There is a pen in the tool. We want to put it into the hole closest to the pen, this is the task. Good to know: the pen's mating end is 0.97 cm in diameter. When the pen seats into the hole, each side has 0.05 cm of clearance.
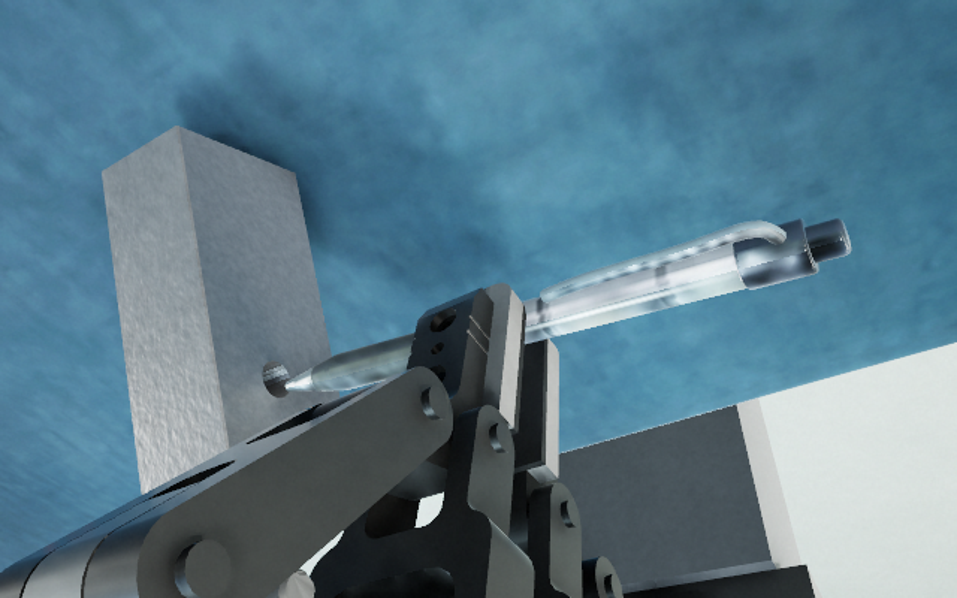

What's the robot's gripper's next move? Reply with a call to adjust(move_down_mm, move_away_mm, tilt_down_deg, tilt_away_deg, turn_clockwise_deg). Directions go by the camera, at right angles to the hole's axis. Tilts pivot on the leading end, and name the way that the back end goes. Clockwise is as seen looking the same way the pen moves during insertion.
adjust(-3.0, -2.1, -4, 8, 0)
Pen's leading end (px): [289, 386]
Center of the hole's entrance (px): [276, 379]
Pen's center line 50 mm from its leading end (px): [431, 347]
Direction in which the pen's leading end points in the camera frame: [-0.82, 0.25, 0.52]
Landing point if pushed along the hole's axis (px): [285, 387]
